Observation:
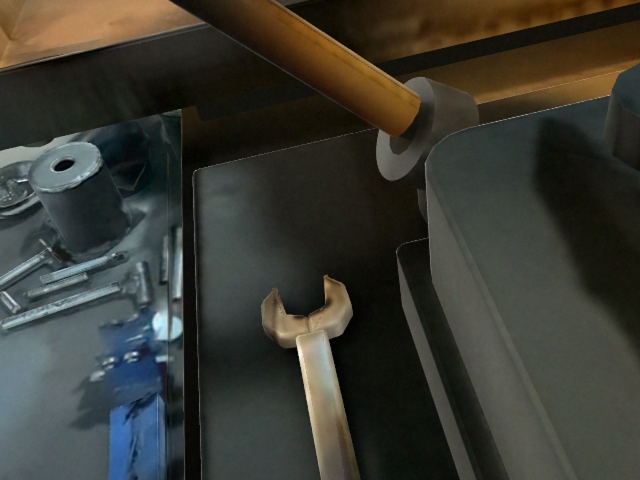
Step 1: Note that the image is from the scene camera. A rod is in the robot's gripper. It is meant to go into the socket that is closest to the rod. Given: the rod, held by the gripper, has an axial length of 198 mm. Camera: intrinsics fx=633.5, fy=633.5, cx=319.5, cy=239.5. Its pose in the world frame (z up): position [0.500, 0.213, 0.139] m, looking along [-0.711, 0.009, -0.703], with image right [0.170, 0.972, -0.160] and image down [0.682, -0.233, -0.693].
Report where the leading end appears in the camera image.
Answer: (404, 115)

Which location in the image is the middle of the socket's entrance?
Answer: (403, 129)

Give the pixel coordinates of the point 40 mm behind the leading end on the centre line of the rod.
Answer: (276, 34)

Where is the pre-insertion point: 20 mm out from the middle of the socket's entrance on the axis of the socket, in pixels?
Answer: (340, 109)

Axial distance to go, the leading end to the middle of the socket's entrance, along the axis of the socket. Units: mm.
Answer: 4 mm

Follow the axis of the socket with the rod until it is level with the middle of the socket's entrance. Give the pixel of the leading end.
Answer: (417, 120)

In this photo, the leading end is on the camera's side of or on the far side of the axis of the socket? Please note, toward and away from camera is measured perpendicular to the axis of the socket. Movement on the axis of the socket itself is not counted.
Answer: Camera's side

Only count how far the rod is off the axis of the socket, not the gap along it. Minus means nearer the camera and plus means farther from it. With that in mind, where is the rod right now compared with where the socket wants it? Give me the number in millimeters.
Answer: -6 mm

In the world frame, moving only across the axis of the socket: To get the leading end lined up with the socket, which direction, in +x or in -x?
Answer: -x

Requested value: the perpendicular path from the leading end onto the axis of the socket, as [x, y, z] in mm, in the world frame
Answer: [-3.9, -3.2, -4.8]

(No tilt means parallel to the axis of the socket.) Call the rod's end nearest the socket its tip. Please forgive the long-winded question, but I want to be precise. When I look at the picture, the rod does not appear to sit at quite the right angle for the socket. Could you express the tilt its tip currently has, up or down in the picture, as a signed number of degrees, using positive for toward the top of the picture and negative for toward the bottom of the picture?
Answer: -12.9°

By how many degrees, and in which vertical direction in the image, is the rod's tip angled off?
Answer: 12.9° down

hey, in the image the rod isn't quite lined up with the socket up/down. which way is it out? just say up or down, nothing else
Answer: up

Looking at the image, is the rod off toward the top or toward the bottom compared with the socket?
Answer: It's off toward the top of the image.

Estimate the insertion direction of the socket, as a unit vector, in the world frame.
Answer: [0.00, 0.83, -0.56]

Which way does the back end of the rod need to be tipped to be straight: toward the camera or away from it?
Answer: The back end needs to be tipped toward the camera.
